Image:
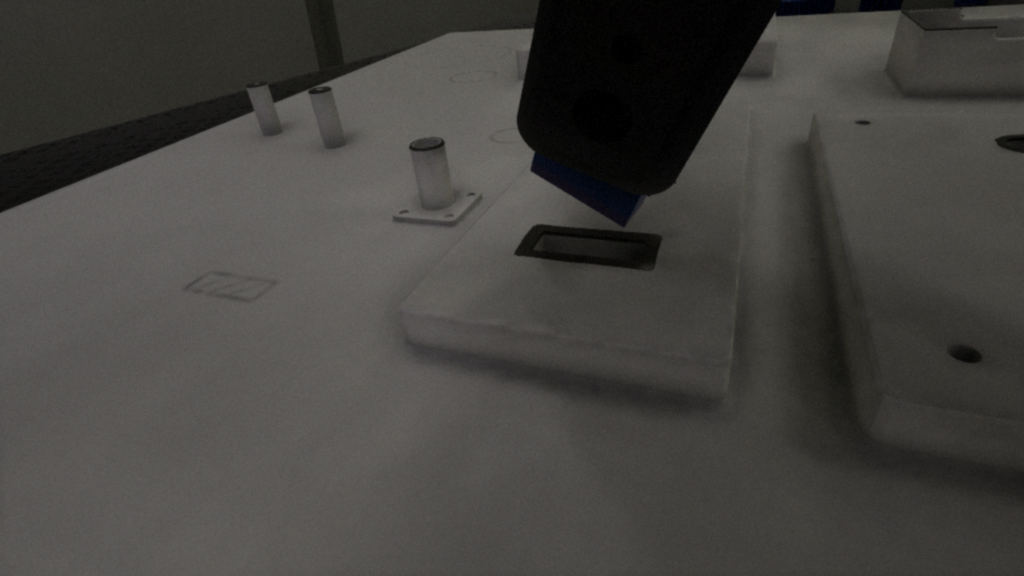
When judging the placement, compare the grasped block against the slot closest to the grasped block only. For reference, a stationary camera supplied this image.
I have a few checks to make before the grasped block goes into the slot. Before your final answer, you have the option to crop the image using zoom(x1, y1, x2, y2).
zoom(490, 90, 690, 290)
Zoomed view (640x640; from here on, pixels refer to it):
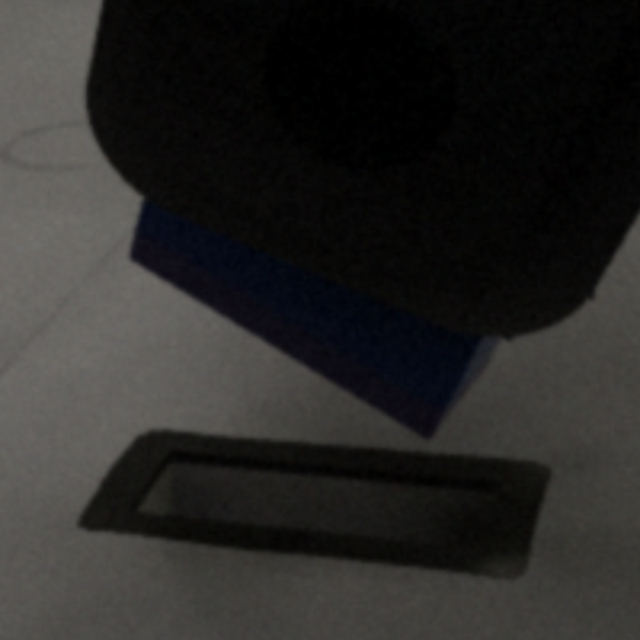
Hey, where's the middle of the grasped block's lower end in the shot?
[306, 312]
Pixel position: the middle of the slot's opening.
[312, 496]
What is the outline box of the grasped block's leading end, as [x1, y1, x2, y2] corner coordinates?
[127, 193, 486, 441]
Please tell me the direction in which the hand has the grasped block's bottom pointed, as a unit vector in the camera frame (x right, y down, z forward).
[-0.15, 0.54, 0.83]
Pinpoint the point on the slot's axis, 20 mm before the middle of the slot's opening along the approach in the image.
[304, 140]
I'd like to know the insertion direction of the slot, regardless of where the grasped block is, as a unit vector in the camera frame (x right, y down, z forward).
[0.10, 0.83, 0.55]
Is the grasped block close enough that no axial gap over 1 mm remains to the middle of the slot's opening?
No
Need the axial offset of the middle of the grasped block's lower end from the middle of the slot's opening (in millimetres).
11 mm
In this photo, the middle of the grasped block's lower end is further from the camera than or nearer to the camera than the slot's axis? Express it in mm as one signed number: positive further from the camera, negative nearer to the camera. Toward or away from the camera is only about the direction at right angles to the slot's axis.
0
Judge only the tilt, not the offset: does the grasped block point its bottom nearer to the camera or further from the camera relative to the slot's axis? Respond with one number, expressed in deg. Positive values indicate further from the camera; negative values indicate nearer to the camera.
23
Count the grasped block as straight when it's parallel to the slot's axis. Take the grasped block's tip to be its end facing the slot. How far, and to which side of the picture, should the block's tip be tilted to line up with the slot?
16° to the right
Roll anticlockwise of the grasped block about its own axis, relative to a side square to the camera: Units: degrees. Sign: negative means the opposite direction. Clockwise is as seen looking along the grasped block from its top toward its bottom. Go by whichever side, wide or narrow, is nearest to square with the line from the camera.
-15
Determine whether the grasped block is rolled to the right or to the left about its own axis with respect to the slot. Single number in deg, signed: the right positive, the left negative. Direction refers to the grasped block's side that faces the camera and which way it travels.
-13
